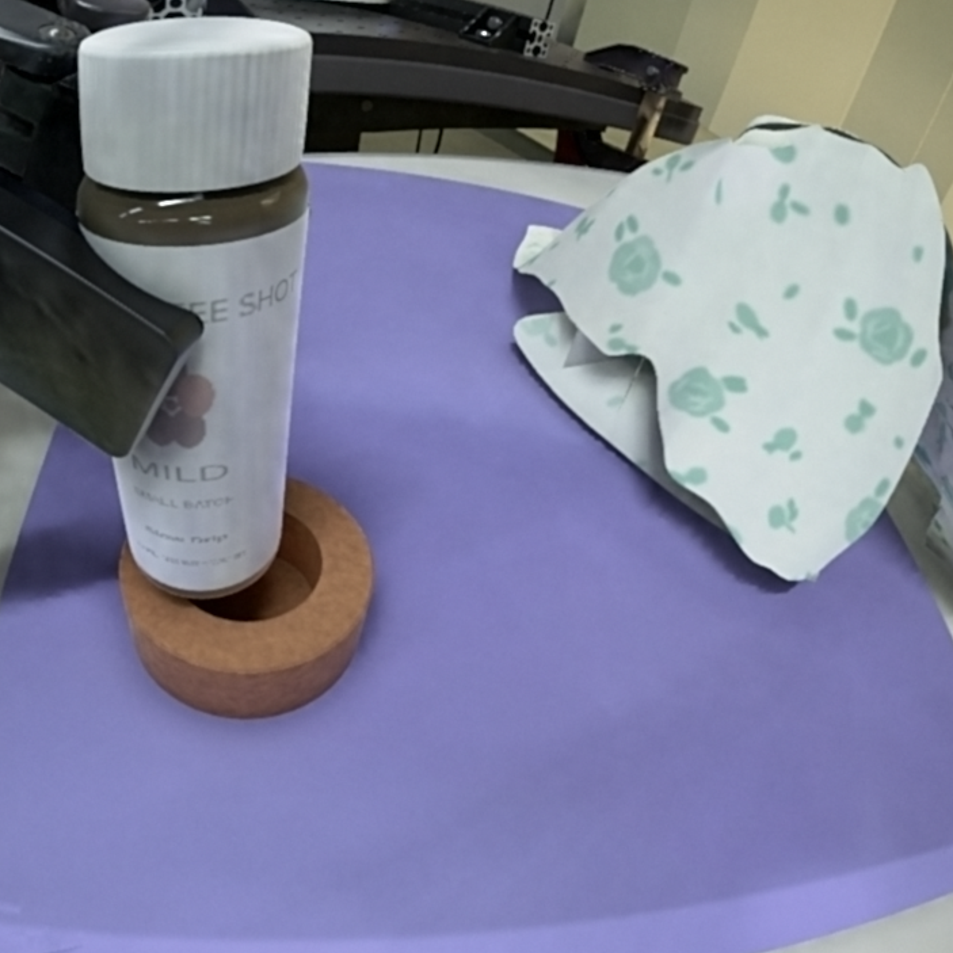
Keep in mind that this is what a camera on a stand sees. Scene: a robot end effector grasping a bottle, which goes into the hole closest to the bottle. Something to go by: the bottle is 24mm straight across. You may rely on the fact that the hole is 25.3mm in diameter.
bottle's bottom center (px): [205, 542]
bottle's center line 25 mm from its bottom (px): [198, 426]
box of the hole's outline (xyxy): [171, 503, 322, 622]
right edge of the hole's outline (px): [322, 557]
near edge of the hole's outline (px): [249, 622]
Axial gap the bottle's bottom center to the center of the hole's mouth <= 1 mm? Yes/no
no
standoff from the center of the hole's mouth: 4 mm
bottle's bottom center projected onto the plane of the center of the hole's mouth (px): [206, 559]
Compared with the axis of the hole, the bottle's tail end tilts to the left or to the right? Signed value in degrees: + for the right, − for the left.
-0.8
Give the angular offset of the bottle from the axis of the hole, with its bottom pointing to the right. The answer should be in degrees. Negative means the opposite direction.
+0.8
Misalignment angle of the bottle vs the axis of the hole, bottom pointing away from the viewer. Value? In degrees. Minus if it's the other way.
+1.6
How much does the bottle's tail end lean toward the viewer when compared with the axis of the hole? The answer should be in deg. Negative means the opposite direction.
+1.6
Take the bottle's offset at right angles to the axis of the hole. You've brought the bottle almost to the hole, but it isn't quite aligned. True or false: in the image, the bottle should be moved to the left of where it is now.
False
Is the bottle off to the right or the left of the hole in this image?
The left
